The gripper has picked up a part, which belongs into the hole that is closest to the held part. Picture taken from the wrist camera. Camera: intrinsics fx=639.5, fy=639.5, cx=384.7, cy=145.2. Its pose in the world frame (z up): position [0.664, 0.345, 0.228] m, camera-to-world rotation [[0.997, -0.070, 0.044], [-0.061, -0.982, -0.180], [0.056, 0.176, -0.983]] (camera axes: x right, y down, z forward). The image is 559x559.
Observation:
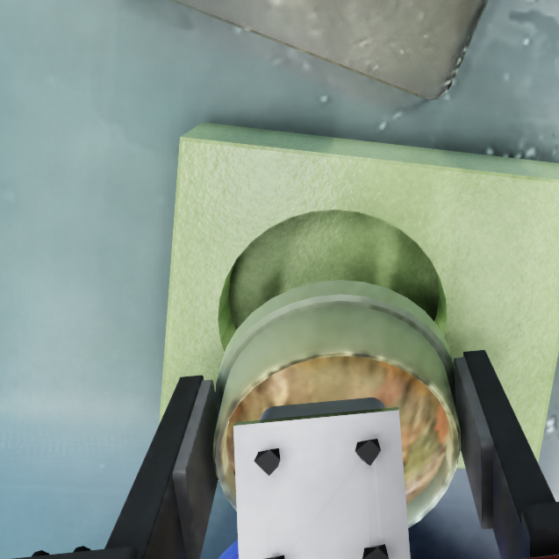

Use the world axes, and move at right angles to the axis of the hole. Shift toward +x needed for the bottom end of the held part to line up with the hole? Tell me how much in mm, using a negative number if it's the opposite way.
0
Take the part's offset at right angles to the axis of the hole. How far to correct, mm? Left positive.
2 mm
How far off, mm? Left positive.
-2 mm
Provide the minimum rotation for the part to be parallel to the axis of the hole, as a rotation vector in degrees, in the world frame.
[-7, -1, 0]
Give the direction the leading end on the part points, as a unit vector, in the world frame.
[-0.02, 0.13, -0.99]
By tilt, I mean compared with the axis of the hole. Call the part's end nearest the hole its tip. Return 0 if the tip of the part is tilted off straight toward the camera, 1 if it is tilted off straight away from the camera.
0
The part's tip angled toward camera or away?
toward
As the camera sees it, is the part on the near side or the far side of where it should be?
the far side
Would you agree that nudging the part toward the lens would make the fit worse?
No
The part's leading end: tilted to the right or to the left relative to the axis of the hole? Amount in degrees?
1.7° left
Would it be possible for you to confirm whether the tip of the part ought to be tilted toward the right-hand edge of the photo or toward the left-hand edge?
It ought to be tilted toward the right-hand edge.
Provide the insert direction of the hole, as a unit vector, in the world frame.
[0.00, 0.00, -1.00]
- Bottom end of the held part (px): [338, 382]
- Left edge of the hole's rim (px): [217, 317]
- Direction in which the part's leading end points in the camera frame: [-0.08, -0.30, 0.95]
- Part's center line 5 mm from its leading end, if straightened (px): [337, 390]
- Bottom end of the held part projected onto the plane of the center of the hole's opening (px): [338, 366]
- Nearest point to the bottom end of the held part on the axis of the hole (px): [332, 333]
